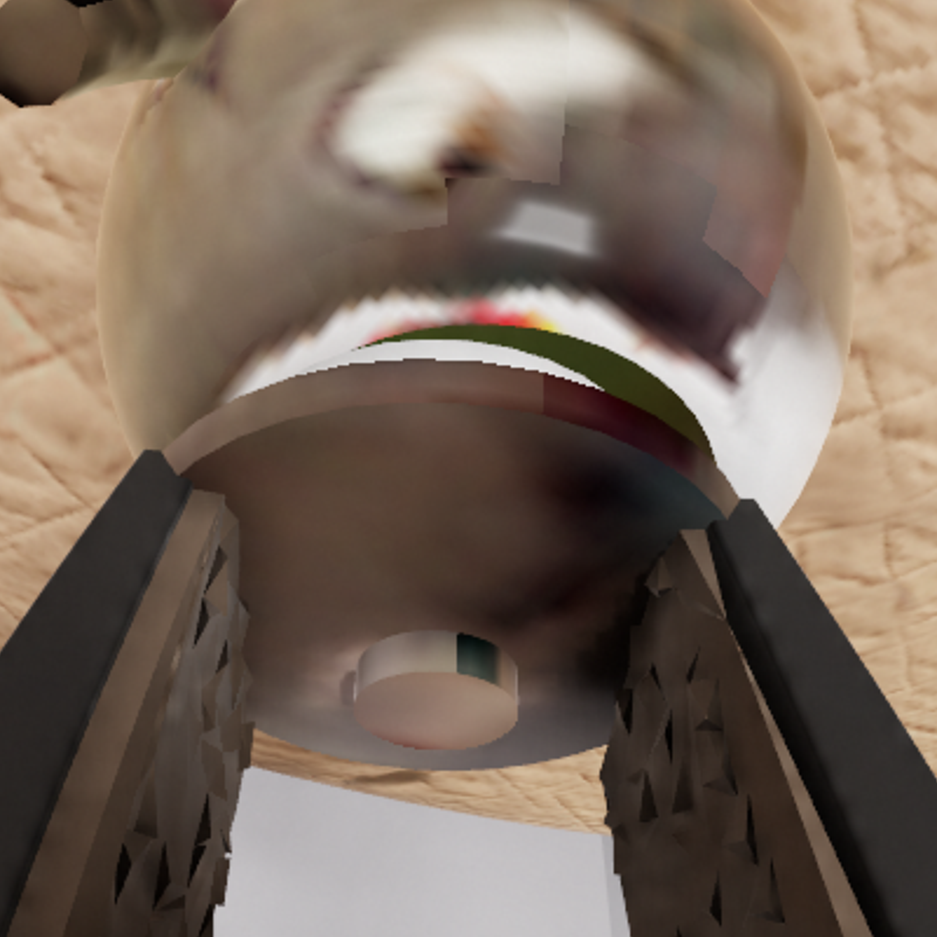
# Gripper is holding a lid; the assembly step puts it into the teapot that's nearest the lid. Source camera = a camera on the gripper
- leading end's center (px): (442, 518)
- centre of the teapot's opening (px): (479, 522)
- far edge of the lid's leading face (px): (445, 642)
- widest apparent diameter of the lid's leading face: 444 px
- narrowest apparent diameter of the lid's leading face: 301 px
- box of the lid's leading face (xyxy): [222, 340, 665, 641]
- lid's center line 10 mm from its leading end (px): (438, 623)
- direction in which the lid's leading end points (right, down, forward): [-0.02, -0.65, 0.76]
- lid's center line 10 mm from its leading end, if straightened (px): (440, 621)
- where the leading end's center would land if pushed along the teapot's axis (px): (442, 504)
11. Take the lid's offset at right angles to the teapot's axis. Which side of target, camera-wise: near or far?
Near.
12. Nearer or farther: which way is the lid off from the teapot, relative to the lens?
Nearer
